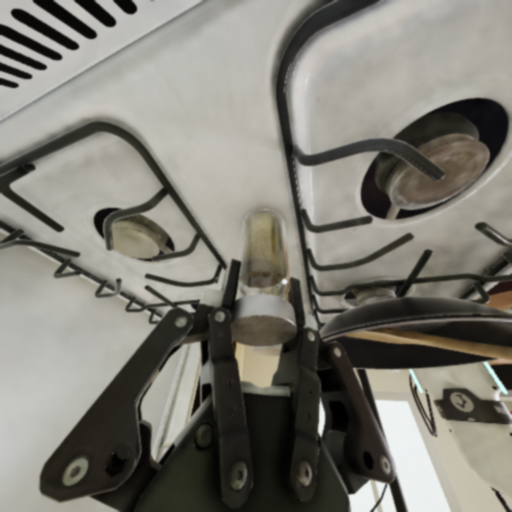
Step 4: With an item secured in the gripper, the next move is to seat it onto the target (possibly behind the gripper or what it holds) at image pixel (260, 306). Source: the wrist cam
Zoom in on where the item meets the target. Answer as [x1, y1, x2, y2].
[210, 250, 310, 350]
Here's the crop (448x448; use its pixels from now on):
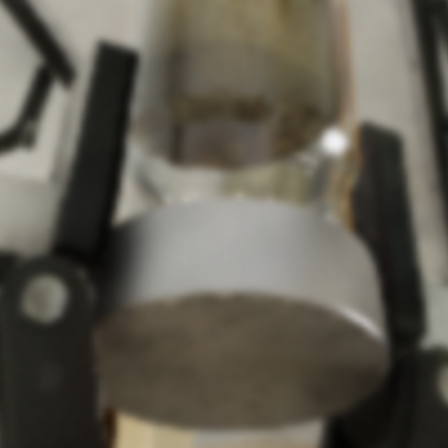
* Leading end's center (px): (226, 281)
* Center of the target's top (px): (227, 252)
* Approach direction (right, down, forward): [0.06, -0.75, 0.65]
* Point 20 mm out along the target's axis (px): (222, 386)
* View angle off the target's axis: 65.2°
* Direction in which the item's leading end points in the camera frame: [0.01, -0.68, 0.73]
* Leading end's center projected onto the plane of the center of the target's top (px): (227, 246)
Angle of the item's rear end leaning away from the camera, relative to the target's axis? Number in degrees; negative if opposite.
-6.3
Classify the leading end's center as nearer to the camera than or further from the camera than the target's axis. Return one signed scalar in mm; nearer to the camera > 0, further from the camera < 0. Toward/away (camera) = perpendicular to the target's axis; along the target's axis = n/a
1.8
